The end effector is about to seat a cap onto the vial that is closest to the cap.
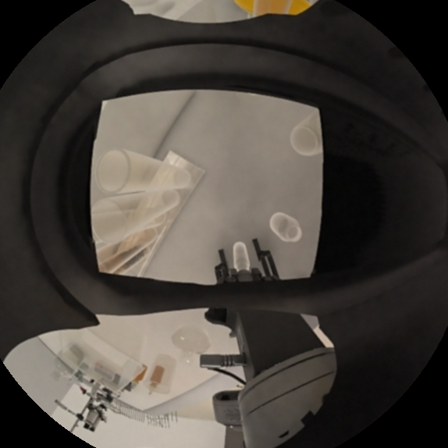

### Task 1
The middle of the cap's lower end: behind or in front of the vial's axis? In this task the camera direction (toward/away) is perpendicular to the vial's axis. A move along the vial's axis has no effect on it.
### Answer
behind

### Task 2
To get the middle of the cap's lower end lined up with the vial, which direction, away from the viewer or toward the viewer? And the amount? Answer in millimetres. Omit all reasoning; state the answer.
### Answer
toward, 8.3 mm

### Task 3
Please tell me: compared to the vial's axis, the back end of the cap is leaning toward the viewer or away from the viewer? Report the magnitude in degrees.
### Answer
toward, 2°
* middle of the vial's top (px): (242, 269)
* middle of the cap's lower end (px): (243, 276)
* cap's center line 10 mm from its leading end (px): (244, 280)
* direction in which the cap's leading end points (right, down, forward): [-0.04, -0.15, 0.99]
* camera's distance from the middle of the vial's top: 21.7 cm

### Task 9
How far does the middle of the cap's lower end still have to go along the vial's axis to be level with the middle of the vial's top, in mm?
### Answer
Can't tell exactly at this size: probably 0 to 20 mm. A closer look would settle it.
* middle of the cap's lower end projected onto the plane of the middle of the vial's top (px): (242, 275)
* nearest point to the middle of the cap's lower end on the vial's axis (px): (242, 270)
